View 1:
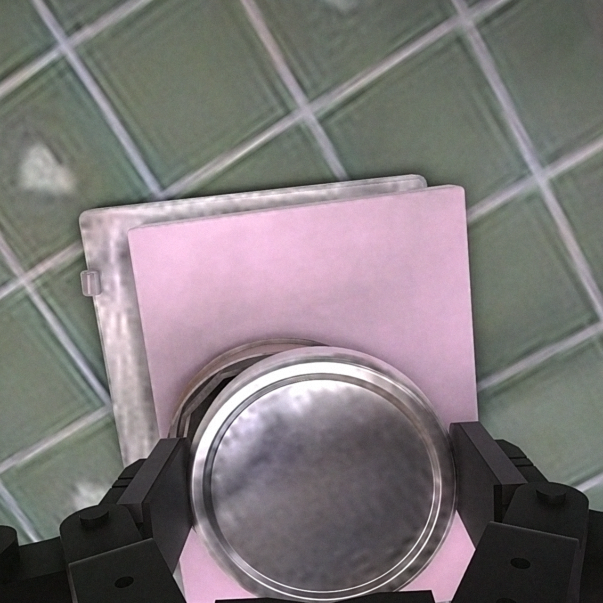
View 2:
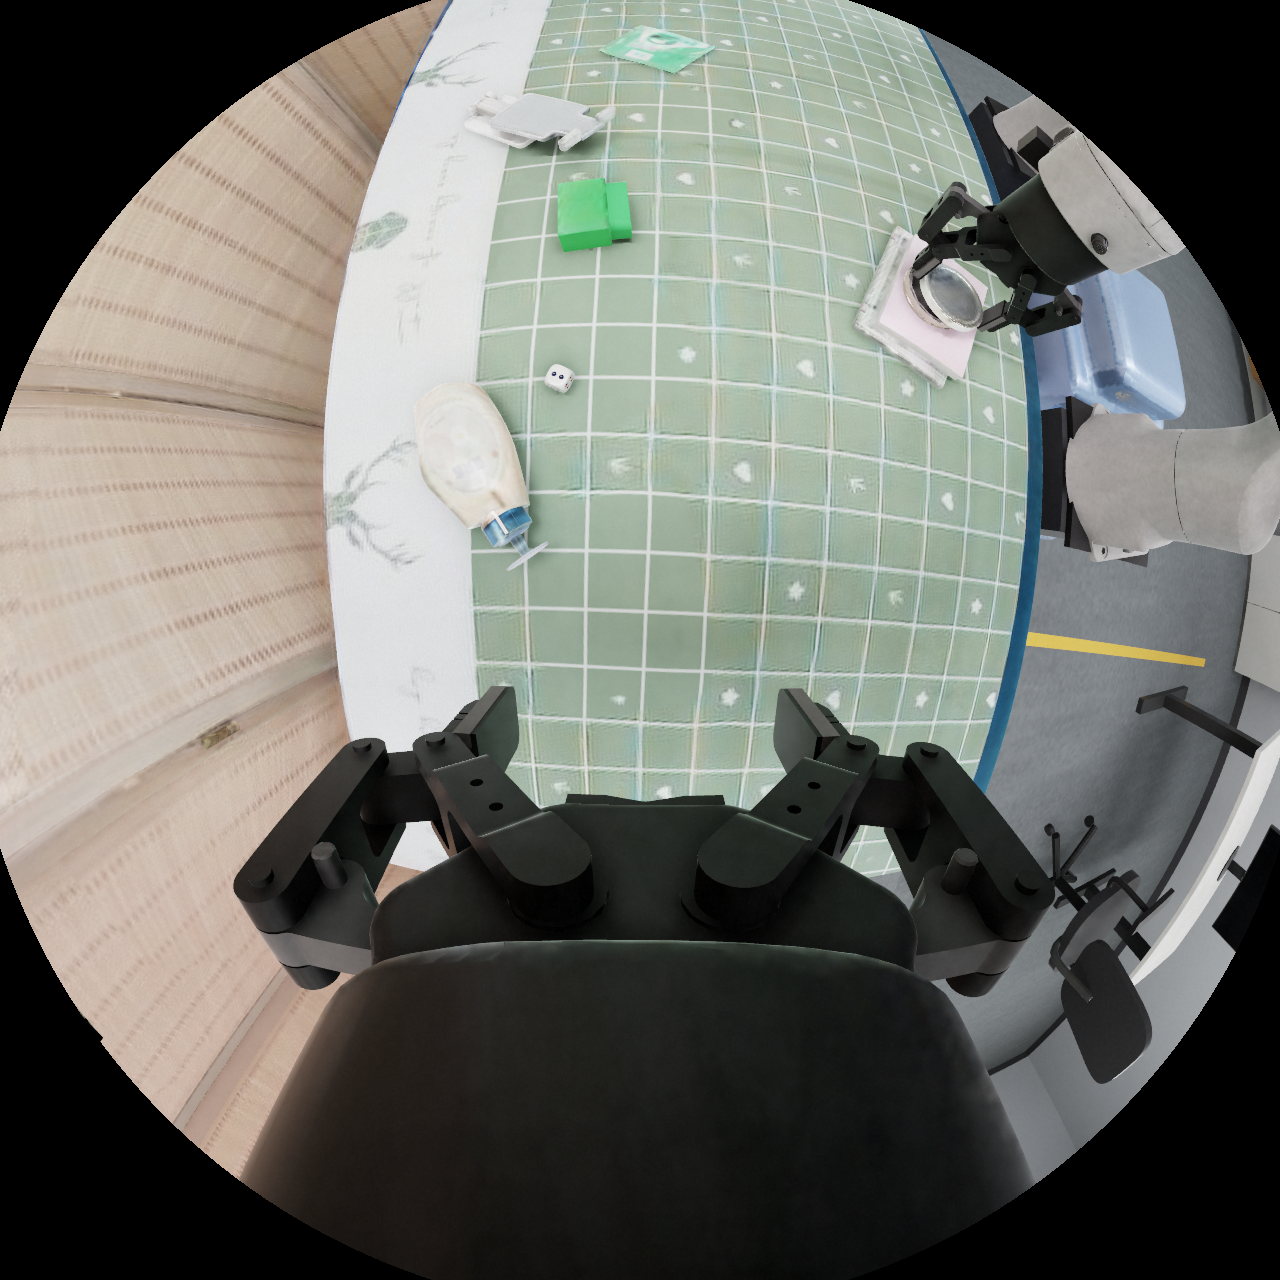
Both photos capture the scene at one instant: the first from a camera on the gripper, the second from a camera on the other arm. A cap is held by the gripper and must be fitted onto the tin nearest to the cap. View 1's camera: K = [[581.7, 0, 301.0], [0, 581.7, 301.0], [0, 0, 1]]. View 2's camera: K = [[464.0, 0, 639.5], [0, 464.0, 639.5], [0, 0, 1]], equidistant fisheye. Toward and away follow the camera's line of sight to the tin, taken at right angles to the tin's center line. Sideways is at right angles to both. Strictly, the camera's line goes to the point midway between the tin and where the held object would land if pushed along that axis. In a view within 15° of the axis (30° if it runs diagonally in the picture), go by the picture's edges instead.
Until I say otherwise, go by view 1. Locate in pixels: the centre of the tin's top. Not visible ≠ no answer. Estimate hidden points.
[284, 466]
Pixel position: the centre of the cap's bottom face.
[321, 473]
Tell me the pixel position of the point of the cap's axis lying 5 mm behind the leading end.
[321, 481]
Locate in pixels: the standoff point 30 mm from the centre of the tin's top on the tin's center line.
[276, 536]
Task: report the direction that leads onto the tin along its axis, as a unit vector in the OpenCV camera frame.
[0.03, -0.23, 0.97]
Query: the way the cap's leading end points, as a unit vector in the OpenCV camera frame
[0.02, -0.13, 0.99]
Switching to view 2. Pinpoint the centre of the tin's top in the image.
[939, 293]
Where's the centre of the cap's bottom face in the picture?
[949, 298]
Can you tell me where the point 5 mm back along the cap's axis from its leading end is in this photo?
[953, 296]
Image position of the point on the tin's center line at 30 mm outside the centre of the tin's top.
[957, 281]
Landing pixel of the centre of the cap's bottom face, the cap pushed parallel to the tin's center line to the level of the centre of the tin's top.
[947, 300]
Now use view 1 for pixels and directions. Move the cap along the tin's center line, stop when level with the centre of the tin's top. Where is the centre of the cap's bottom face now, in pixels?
[321, 465]
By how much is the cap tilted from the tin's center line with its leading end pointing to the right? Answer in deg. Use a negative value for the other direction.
0
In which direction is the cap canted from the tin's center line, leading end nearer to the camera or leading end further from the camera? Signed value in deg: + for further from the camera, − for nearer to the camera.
6
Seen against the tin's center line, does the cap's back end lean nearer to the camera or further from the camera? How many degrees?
Nearer, 6°
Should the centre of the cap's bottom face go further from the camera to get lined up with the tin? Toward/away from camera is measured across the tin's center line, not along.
Yes
